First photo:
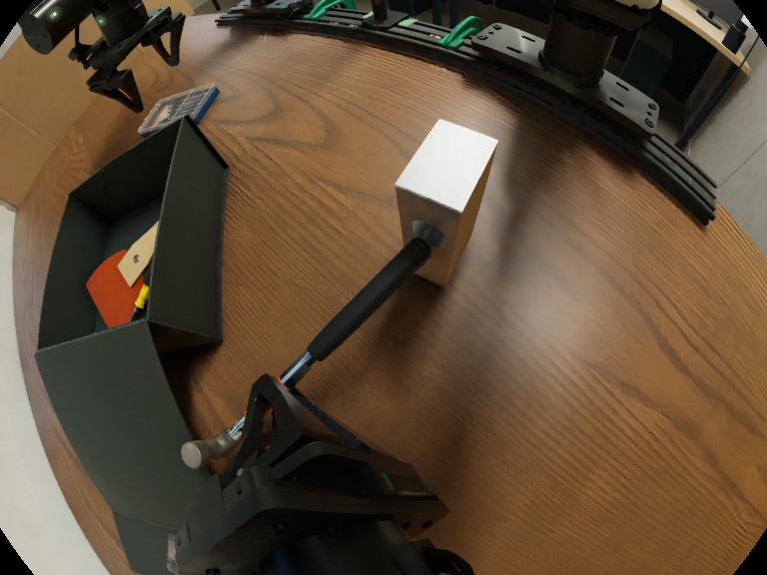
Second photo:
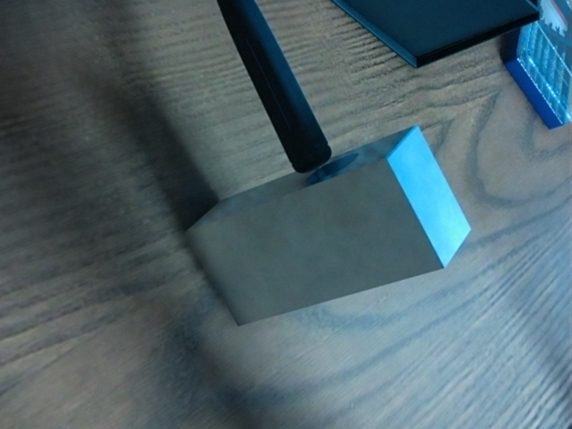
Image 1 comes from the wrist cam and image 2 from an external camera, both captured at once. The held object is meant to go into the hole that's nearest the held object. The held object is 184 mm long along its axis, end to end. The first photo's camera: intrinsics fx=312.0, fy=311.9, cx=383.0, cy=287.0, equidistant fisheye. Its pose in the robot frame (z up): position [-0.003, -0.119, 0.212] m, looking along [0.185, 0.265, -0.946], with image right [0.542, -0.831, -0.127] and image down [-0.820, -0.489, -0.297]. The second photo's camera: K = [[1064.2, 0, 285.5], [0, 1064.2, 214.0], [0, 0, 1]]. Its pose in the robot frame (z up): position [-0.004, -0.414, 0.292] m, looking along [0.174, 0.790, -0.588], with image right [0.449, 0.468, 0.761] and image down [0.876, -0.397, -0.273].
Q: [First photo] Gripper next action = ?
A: Swing the held object's back end 16° right and 14° towards the camera, pivoting on its leading end. Move the held object 5.8 mm towards the camera. Then slide it straight in.
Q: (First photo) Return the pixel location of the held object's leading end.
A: [426, 243]
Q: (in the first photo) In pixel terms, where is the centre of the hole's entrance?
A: [428, 234]
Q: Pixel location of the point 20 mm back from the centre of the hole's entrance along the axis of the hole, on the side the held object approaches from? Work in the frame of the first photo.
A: [409, 268]
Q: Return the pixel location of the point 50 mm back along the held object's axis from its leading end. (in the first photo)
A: [356, 313]
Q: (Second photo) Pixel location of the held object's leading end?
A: [316, 167]
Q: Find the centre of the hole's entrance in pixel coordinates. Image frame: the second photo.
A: [331, 167]
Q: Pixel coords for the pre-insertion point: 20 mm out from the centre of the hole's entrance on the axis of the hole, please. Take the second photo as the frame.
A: [306, 121]
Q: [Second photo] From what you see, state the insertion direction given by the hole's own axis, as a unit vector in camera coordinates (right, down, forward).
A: [0.48, 0.85, 0.22]
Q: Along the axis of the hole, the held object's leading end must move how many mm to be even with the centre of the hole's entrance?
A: 2.1 mm
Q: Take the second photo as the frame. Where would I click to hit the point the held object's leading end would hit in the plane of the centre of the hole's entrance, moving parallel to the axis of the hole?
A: [319, 172]
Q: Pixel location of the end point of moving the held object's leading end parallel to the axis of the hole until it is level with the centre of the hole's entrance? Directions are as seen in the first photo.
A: [428, 240]
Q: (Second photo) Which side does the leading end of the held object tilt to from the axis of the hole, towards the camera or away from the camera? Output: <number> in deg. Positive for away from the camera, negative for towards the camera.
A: -21
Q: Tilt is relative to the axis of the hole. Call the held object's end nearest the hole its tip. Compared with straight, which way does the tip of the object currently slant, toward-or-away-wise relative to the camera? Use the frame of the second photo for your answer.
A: Toward the camera
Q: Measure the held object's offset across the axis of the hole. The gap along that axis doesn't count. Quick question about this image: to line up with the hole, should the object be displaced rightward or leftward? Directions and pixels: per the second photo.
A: It should be displaced rightward.
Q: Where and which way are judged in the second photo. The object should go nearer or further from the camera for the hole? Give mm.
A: Nearer, 3.3 mm.
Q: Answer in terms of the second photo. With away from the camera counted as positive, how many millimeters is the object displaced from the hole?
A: 3.3 mm
